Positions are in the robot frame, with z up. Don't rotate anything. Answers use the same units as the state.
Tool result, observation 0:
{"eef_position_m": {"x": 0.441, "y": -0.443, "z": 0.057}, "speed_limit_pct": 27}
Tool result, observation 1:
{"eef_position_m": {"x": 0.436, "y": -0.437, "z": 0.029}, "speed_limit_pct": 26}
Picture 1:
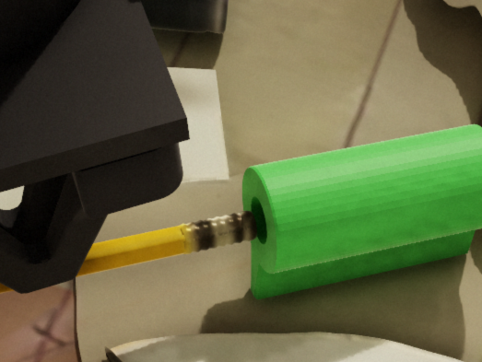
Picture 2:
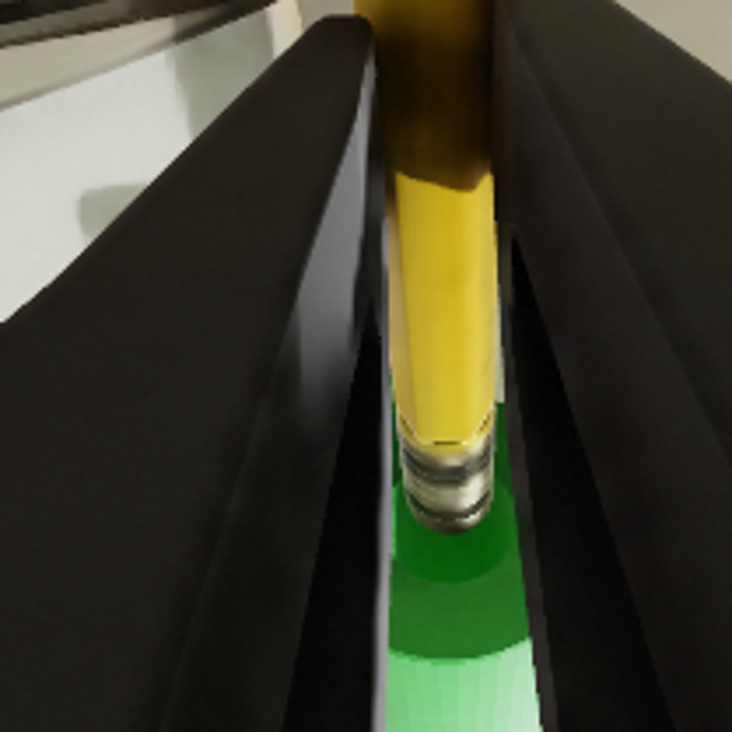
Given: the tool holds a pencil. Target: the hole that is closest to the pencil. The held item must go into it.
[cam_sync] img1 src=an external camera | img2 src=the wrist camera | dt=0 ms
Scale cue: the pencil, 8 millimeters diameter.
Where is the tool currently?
{"x": 0.436, "y": -0.437, "z": 0.029}

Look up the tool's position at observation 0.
{"x": 0.441, "y": -0.443, "z": 0.057}
